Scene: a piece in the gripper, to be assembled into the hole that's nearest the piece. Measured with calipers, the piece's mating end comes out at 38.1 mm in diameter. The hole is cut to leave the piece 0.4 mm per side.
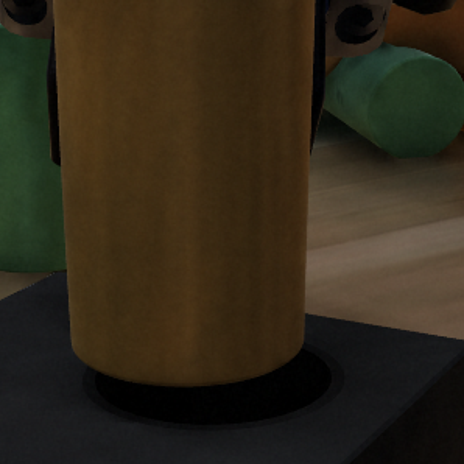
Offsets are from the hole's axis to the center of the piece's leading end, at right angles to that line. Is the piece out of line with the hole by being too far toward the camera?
Yes
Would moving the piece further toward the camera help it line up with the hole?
No
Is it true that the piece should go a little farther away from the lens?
Yes
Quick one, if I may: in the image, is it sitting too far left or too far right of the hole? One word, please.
left
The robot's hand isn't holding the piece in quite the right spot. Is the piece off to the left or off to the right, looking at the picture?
It's off to the left.
